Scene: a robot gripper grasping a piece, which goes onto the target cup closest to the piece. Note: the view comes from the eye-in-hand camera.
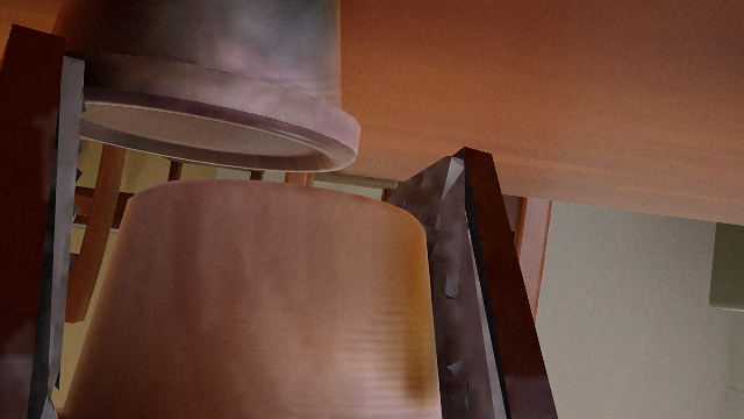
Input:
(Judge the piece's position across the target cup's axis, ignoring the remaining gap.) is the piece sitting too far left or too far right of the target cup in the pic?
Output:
too far right
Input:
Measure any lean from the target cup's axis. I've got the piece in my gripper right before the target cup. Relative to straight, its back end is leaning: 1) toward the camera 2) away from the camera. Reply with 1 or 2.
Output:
1
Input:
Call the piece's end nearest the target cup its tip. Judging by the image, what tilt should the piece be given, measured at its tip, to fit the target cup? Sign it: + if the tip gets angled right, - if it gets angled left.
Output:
2°
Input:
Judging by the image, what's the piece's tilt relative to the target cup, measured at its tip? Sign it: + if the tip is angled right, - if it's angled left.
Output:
-2°
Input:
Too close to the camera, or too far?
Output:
Too close.
